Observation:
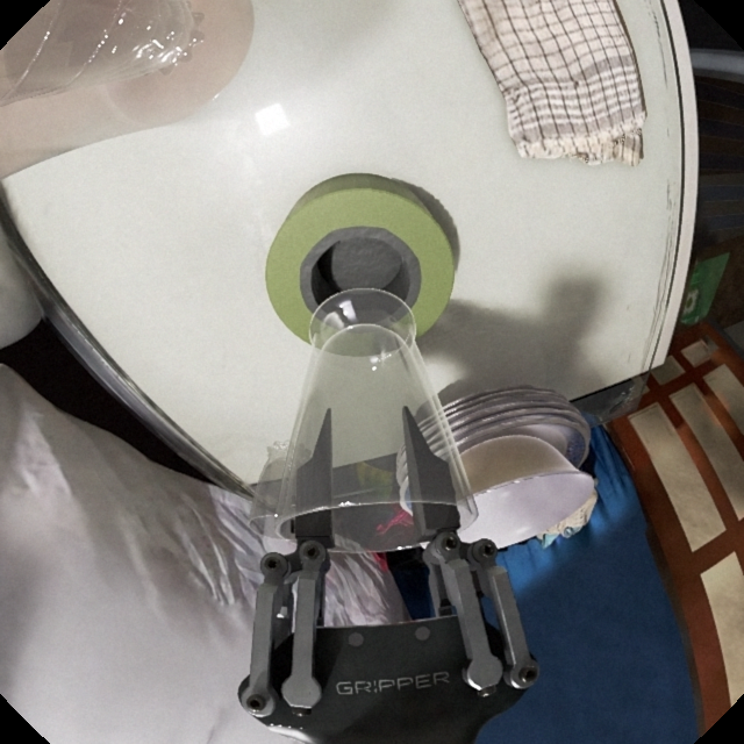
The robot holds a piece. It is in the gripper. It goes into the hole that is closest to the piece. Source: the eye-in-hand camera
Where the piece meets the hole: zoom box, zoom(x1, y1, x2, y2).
zoom(120, 210, 570, 660)
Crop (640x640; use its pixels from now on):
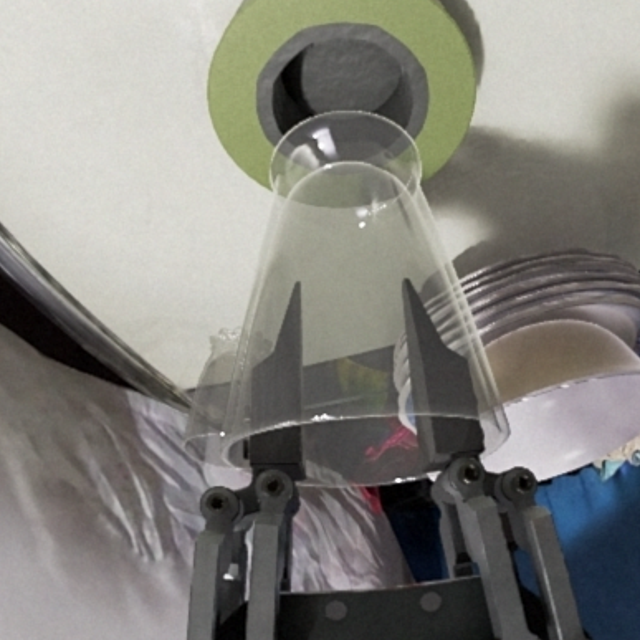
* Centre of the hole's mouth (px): (342, 103)
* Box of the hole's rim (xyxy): [271, 38, 413, 162]
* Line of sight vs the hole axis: 28 degrees
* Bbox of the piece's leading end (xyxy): [272, 108, 417, 217]
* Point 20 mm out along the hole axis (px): (344, 127)
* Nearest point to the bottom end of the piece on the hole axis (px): (344, 142)
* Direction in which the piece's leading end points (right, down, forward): [-0.07, -0.76, 0.65]
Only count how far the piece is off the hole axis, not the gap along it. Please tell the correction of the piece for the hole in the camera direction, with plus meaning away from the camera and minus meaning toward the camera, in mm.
-11 mm
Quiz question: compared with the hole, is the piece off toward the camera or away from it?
Away from it
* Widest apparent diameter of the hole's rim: 142 px
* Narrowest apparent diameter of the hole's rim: 123 px
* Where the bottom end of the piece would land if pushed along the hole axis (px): (343, 127)
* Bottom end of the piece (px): (345, 168)
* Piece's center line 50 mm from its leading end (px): (352, 276)
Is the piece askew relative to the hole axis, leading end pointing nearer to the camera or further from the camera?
Nearer
